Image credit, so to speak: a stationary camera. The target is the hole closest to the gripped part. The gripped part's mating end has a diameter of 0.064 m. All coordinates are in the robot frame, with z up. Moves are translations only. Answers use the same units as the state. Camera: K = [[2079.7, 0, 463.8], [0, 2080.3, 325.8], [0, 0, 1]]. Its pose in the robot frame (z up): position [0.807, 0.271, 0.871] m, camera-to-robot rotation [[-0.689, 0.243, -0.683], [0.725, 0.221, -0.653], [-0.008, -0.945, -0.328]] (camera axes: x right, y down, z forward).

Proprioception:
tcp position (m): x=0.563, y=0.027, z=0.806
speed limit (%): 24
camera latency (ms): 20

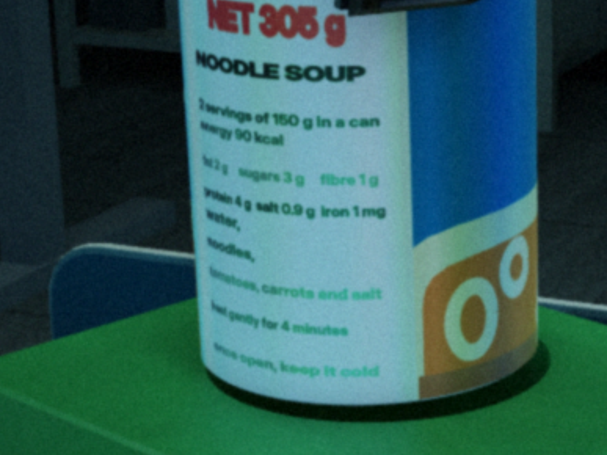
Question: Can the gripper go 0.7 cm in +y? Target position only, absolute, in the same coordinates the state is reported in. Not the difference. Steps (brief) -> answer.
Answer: Now at x=0.563, y=0.027, z=0.806
Move by x=0.000, y=0.007, z=0.000
x: 0.563 + 0.000 = 0.563
y: 0.027 + 0.007 = 0.034
z: 0.806 + 0.000 = 0.806
Answer: x=0.563, y=0.034, z=0.806
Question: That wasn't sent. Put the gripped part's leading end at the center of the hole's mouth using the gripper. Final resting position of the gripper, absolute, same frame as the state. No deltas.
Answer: x=0.564, y=0.031, z=0.805
